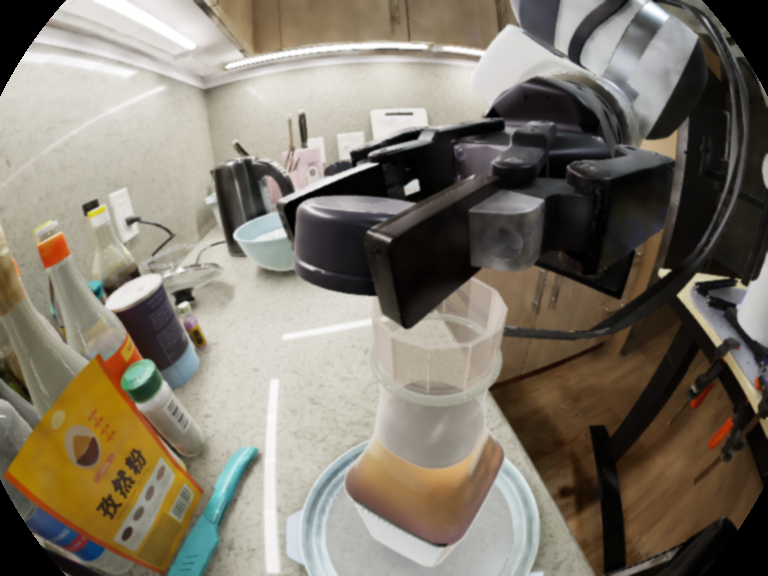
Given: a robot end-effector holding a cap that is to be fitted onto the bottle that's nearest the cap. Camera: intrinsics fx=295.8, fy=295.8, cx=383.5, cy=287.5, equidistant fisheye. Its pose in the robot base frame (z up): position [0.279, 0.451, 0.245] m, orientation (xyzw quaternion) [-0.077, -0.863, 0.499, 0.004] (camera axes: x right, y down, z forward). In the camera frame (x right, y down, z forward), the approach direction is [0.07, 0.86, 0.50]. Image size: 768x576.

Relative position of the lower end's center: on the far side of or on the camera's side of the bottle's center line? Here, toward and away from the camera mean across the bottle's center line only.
far side
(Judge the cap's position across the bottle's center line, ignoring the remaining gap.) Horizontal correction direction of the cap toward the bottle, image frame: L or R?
R
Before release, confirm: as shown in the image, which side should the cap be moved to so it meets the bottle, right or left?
Right
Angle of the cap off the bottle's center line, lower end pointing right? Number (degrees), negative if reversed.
-9
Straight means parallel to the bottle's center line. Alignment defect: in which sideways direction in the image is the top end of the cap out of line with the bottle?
Right
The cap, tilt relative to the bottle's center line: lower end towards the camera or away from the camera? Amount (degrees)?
7° towards
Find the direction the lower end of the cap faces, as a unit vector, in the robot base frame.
[0.17, 0.10, -0.98]
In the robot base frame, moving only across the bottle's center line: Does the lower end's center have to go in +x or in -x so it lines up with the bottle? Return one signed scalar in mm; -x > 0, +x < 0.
16.7
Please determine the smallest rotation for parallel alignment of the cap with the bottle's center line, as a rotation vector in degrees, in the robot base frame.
[-6, 10, 0]
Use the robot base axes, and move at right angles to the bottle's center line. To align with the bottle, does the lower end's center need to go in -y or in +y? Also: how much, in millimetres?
13.7 mm +y
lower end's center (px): (367, 266)
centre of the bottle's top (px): (439, 303)
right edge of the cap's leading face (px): (440, 273)
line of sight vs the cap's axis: 71°
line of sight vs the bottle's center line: 57°
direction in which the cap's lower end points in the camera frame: [-0.09, 0.91, 0.40]
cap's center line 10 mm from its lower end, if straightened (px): (364, 232)
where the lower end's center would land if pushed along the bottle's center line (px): (369, 285)
